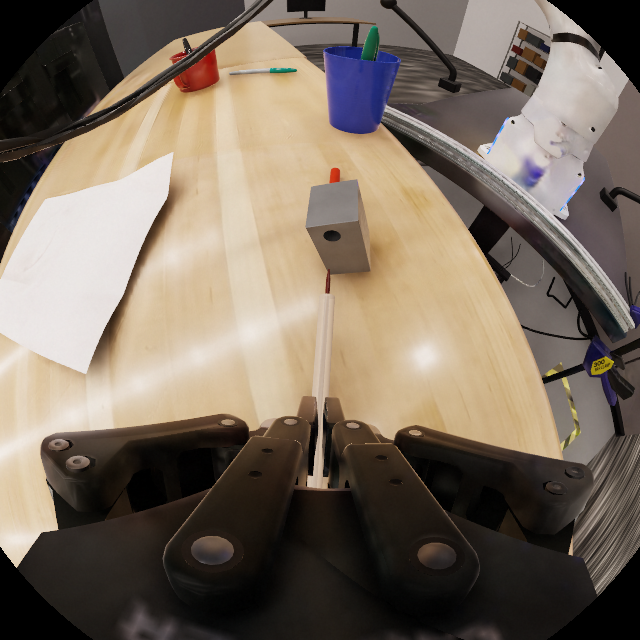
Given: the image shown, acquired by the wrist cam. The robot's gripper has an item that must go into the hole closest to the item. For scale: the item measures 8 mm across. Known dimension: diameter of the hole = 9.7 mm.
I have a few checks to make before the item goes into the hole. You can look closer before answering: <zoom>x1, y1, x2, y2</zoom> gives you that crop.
<zoom>290, 210, 410, 330</zoom>
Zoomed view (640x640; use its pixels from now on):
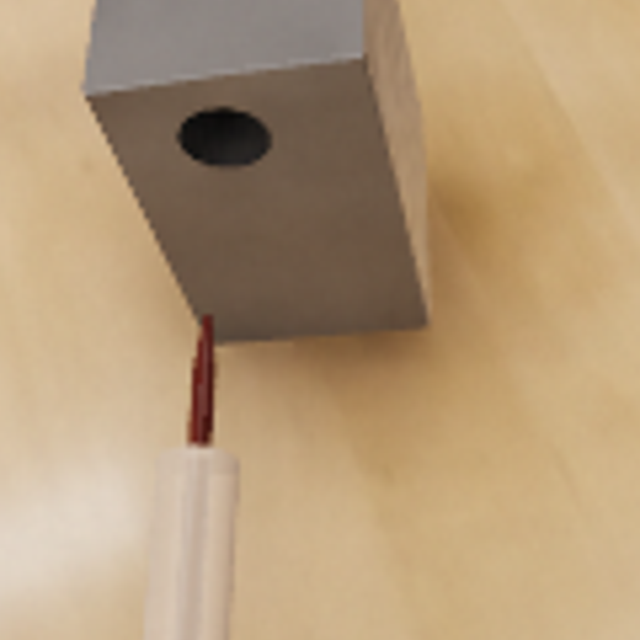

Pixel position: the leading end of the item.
(207, 315)

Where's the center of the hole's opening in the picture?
(224, 138)

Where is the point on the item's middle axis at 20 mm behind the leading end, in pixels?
(195, 500)

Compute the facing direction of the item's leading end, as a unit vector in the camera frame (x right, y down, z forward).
[0.07, -0.95, 0.30]

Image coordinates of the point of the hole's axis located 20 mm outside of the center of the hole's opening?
(214, 297)

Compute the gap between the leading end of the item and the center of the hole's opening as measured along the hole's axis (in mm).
18

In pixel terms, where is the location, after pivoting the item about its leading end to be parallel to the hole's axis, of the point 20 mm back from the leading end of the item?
(196, 493)

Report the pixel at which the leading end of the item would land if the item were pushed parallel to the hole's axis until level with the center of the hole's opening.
(216, 177)

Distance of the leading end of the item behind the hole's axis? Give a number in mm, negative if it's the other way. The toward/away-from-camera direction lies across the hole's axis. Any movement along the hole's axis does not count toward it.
7

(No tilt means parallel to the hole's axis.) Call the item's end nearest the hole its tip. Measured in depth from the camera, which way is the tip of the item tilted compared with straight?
Toward the camera

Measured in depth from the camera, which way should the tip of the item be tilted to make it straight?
Away from the camera
